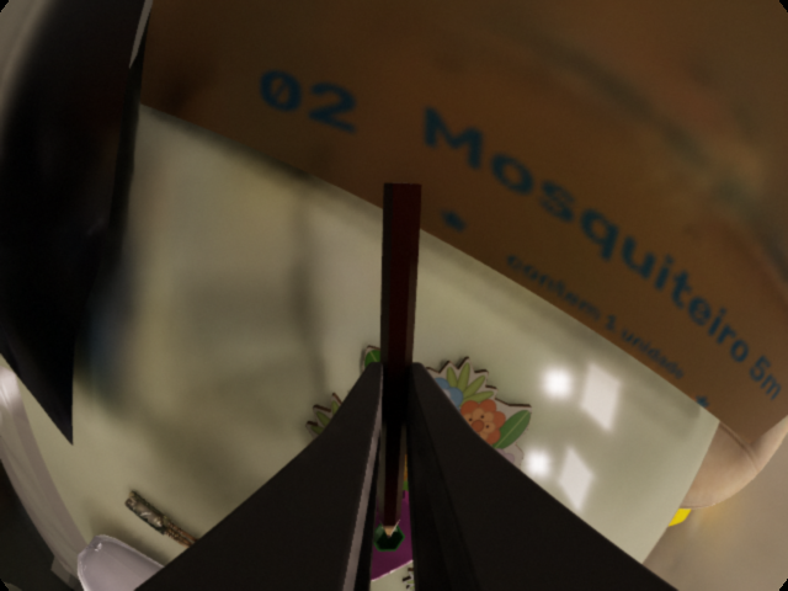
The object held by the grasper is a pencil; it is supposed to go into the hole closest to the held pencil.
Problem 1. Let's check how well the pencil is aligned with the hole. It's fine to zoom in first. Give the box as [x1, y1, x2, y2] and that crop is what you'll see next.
[320, 461, 450, 591]
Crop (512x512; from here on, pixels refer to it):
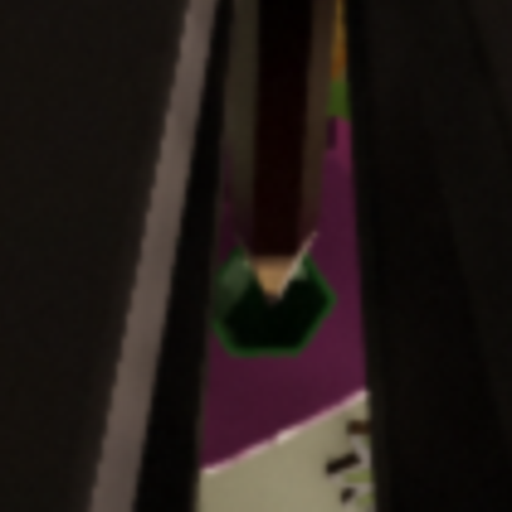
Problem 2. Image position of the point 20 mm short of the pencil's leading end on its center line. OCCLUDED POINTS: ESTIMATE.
(276, 195)
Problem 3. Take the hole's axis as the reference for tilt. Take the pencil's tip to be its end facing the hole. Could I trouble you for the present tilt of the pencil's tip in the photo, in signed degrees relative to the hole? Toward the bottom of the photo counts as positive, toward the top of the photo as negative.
+24°
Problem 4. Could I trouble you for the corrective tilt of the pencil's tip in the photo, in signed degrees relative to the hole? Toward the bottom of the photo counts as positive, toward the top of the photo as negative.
-24°
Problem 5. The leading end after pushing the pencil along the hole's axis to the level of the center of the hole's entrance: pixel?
(271, 304)
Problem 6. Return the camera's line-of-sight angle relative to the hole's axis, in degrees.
7
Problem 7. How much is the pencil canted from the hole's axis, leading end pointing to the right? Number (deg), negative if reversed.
-4
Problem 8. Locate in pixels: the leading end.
(271, 303)
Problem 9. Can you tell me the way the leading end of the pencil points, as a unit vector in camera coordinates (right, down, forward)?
[-0.03, 0.95, 0.32]
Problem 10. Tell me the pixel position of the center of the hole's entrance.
(267, 301)
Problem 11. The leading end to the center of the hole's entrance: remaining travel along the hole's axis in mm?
Can't tell exactly when looking along the axis: roughly 0 to 12 mm. A side view would help.
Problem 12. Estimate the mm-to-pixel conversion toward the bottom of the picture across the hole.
9.5
